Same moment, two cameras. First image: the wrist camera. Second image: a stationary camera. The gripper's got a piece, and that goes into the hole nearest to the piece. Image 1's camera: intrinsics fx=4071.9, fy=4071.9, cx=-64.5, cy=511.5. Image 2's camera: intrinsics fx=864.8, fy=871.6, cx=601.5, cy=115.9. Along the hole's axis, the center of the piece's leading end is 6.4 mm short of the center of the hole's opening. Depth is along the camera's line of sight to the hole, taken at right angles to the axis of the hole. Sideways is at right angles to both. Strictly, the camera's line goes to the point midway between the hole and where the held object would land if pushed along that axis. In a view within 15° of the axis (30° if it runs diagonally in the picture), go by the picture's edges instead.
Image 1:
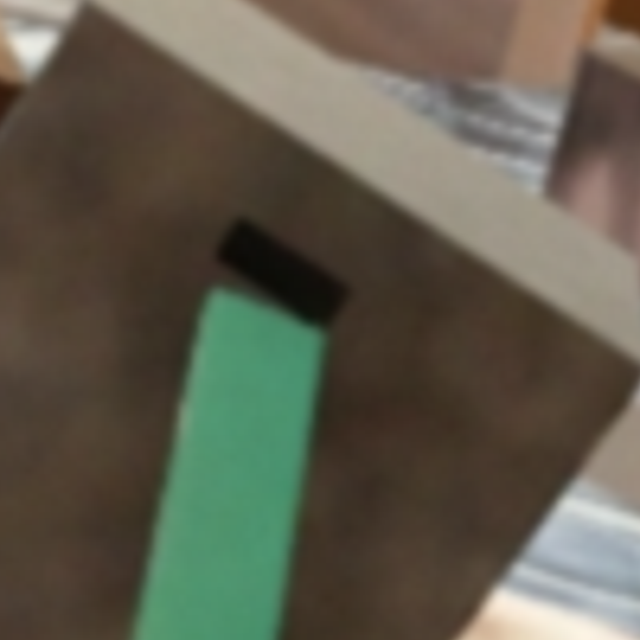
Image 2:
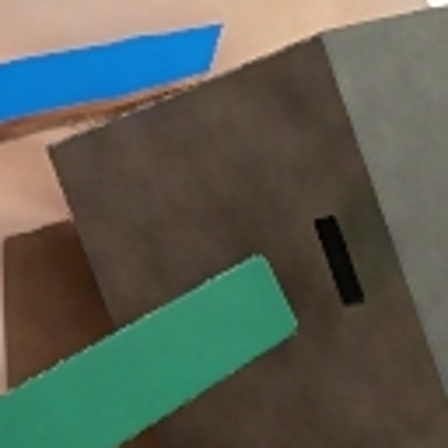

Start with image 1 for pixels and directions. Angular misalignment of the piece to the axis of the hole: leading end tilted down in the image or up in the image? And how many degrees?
Up, 11°
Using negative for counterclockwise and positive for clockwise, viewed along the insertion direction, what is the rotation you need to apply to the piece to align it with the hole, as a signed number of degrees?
+11°
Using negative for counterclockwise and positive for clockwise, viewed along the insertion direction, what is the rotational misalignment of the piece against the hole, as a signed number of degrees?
-11°
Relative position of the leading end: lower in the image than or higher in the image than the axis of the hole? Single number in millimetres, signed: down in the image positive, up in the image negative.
2
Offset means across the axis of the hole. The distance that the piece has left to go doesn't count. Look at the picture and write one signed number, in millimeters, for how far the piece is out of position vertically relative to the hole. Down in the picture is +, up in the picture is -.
+2 mm
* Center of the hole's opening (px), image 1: (282, 273)
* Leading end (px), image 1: (264, 320)
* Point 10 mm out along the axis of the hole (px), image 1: (274, 300)
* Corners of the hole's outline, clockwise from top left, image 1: (239, 214), (354, 290), (325, 332), (210, 257)
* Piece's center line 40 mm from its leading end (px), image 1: (219, 560)
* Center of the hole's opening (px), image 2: (339, 261)
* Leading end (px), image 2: (280, 291)
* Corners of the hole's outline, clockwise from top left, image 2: (312, 219), (335, 214), (366, 303), (343, 306)
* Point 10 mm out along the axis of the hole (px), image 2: (264, 299)
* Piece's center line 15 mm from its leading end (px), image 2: (141, 374)
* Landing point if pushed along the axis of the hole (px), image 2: (326, 267)
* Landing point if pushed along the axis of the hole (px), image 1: (269, 303)
